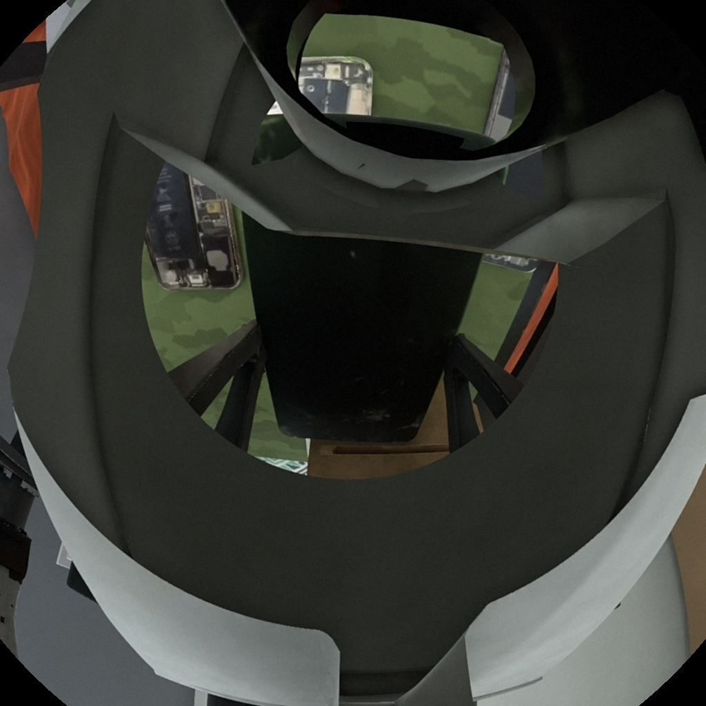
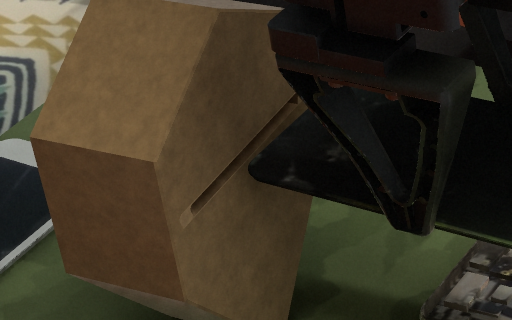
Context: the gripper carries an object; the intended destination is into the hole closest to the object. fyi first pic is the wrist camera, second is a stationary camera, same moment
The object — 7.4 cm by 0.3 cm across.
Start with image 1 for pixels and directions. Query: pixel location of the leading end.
(347, 439)
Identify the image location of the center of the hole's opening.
(401, 449)
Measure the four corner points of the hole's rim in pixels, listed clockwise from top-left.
(333, 446), (466, 442), (467, 450), (332, 454)
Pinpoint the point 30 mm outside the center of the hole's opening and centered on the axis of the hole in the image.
(408, 420)
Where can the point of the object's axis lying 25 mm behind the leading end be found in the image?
(349, 414)
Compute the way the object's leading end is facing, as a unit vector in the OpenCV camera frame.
[-0.06, 0.71, 0.70]
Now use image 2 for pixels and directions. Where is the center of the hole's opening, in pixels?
(246, 152)
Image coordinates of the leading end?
(296, 121)
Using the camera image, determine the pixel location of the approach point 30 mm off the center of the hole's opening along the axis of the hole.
(320, 166)
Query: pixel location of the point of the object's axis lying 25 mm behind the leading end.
(353, 135)
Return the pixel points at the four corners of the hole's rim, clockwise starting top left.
(296, 91), (298, 103), (192, 218), (189, 206)
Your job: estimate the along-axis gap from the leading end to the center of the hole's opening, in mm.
2.8
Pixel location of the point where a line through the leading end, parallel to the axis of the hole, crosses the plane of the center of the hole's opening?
(289, 120)
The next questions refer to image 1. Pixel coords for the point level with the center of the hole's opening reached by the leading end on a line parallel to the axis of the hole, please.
(347, 442)
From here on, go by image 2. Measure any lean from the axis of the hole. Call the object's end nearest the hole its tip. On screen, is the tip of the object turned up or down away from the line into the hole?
up
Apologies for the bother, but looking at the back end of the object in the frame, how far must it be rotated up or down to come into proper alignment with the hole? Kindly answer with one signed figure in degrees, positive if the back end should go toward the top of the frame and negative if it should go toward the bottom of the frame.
+3°
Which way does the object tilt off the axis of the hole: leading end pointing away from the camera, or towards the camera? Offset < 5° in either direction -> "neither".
neither
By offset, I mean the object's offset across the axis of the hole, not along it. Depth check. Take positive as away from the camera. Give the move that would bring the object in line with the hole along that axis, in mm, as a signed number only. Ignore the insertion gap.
-26.9
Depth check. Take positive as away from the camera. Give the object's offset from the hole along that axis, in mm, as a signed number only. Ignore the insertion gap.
+26.9
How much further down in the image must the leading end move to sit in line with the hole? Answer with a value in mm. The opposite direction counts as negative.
14.2
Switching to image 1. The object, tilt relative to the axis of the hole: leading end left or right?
left
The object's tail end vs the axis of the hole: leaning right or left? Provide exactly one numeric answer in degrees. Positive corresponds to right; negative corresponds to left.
5
